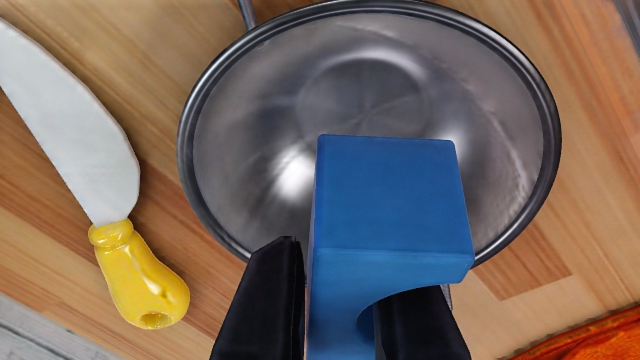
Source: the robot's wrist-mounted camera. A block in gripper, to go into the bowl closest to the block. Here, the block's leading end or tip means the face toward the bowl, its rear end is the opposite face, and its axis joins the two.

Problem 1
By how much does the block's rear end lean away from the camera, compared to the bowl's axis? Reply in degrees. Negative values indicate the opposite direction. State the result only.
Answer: 10
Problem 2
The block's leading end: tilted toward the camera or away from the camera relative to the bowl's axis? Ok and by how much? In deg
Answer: toward, 10°
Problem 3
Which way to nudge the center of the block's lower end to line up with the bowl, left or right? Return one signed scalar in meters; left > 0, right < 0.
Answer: 0.0008
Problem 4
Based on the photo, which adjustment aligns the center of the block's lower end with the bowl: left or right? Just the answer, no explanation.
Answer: left
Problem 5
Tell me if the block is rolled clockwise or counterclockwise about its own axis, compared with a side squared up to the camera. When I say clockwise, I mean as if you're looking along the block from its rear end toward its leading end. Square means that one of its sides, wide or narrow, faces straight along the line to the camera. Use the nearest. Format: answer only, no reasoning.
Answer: clockwise
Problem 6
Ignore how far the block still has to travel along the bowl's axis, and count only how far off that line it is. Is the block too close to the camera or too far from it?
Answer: Too far
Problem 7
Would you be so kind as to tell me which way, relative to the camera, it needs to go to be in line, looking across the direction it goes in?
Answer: Toward the camera
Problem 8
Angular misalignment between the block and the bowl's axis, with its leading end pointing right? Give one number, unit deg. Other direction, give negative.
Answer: 0
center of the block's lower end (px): x=370, y=211
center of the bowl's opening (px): x=365, y=180
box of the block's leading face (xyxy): [306, 130, 458, 269]
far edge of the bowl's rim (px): x=371, y=287
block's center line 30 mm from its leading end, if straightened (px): x=375, y=311
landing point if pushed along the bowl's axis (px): x=369, y=195
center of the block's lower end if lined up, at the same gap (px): x=366, y=196
